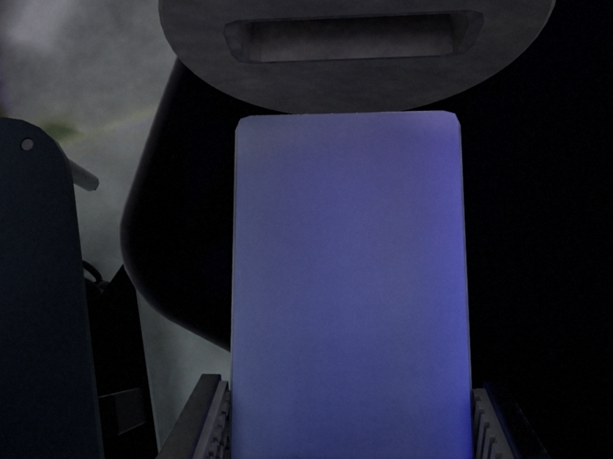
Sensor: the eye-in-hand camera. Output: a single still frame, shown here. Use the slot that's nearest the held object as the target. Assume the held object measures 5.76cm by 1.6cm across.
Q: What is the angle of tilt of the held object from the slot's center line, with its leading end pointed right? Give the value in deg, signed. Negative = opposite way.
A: 0.4
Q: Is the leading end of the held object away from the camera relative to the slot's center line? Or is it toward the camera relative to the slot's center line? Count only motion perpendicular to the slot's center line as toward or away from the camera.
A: Away
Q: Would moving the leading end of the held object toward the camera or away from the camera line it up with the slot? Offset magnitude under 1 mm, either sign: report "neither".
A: Toward
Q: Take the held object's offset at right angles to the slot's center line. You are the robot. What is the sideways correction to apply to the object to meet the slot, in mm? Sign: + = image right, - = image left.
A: +1.7 mm
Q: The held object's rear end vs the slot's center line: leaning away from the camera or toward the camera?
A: Away
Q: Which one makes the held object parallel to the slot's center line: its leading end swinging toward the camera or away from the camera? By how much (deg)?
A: Away, 5.2°
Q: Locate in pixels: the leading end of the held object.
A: (345, 118)
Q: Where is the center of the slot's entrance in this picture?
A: (350, 39)
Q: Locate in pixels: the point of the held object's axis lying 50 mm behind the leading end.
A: (347, 309)
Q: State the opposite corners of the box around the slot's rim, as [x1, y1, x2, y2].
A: [232, 12, 474, 62]
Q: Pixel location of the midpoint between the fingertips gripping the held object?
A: (348, 411)
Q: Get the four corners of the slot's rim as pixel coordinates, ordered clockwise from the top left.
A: (232, 22), (474, 12), (456, 54), (246, 62)
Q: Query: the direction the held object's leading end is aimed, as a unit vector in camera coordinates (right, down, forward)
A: [0.00, -0.99, 0.13]
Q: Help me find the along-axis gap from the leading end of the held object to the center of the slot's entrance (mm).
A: 21.9 mm
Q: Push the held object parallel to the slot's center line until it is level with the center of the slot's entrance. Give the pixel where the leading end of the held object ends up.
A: (344, 44)
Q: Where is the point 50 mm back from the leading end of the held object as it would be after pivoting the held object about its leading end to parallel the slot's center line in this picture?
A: (348, 309)
